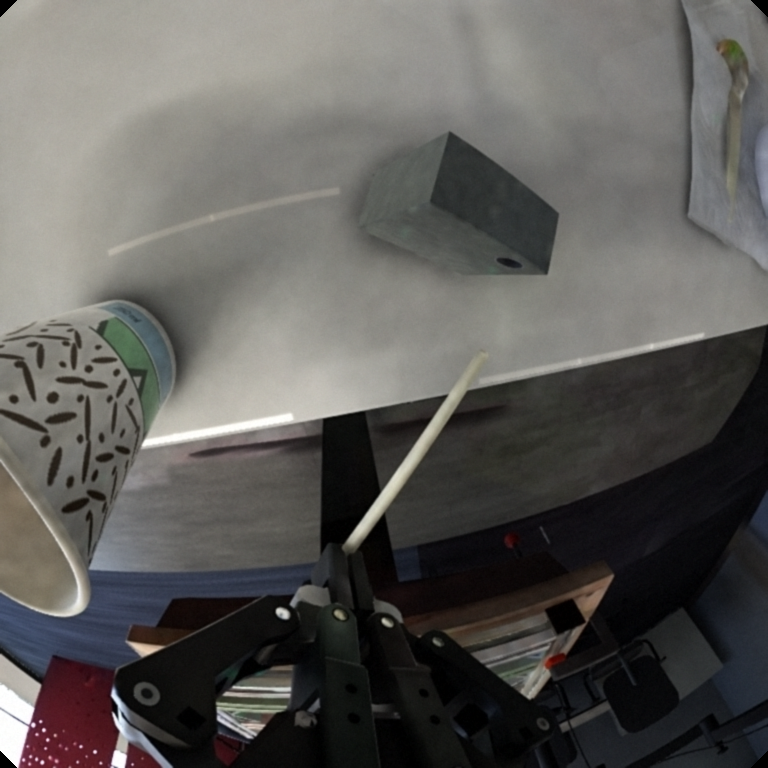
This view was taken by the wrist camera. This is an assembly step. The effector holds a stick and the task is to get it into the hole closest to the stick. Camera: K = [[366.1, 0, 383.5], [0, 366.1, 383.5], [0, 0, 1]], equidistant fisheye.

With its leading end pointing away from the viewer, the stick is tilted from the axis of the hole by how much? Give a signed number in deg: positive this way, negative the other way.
-8
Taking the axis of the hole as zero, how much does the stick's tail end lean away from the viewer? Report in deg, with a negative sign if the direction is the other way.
8
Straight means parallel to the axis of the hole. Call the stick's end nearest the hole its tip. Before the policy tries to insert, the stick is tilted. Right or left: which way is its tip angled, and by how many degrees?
Right, 17 degrees
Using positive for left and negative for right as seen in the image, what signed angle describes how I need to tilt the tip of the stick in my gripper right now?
17°
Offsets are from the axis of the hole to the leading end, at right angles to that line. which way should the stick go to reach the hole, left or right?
right
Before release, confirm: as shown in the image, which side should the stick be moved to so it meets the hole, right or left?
Right
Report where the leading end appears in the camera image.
(484, 351)
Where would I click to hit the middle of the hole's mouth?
(509, 263)
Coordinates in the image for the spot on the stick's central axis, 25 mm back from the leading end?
(442, 415)
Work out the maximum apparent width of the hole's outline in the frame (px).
28
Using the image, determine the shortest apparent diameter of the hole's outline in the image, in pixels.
8
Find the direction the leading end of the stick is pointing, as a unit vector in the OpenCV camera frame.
[0.49, -0.82, -0.29]
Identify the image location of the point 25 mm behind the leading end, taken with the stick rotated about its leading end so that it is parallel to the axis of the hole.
(462, 427)
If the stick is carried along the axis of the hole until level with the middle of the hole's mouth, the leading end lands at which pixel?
(506, 263)
